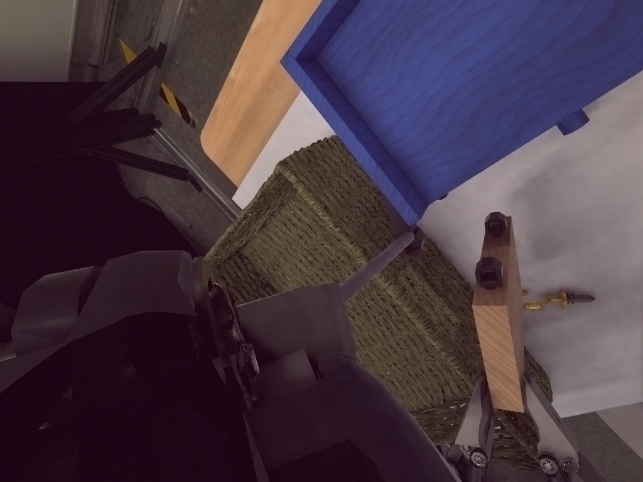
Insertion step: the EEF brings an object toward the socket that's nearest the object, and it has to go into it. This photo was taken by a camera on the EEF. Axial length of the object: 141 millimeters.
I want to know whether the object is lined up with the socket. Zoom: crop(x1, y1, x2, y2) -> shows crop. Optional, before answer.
crop(360, 180, 460, 280)
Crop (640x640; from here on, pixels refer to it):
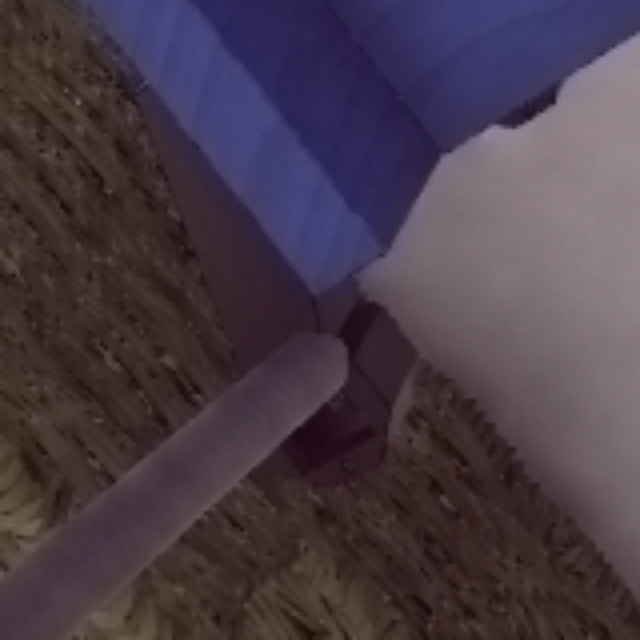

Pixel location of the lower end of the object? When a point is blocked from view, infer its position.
(329, 351)

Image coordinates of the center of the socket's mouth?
(311, 419)

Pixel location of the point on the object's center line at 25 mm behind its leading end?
(223, 442)

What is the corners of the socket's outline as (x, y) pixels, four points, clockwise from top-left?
(254, 405), (320, 368), (370, 433), (303, 468)

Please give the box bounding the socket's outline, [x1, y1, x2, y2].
[254, 368, 370, 468]

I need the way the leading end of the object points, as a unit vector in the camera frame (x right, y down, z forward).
[0.55, -0.31, 0.78]

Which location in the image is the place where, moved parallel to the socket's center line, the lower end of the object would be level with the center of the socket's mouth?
(338, 335)

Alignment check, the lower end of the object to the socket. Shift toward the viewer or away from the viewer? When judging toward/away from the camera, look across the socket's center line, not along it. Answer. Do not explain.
Away

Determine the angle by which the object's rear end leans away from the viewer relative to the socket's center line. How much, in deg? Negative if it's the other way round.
-5

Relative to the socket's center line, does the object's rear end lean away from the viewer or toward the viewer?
Toward

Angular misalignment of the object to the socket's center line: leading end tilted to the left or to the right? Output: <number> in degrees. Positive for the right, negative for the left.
8

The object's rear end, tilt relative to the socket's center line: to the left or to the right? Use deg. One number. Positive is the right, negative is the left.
-8
